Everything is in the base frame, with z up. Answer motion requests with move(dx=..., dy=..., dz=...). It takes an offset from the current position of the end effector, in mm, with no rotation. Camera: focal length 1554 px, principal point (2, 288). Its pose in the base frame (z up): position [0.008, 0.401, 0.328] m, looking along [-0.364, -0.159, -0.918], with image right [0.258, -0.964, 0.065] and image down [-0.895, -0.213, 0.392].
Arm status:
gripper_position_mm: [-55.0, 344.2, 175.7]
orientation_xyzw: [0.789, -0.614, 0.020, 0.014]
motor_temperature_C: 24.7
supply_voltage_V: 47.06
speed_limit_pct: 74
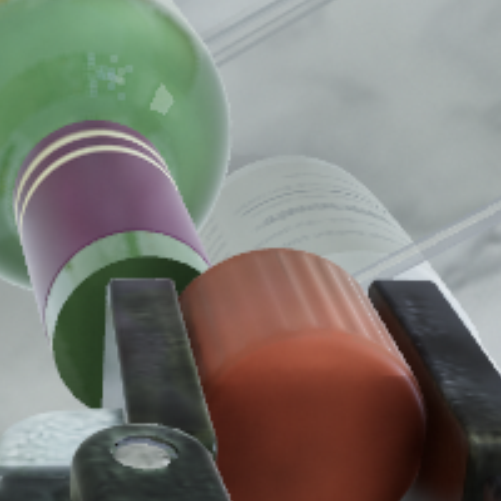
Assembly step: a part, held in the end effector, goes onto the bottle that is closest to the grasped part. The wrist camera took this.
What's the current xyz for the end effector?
[-55.0, 344.2, 175.7]

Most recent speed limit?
74%

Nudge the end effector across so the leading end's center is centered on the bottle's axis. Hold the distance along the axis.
move(dx=-5.5, dy=11.3, dz=0.0)
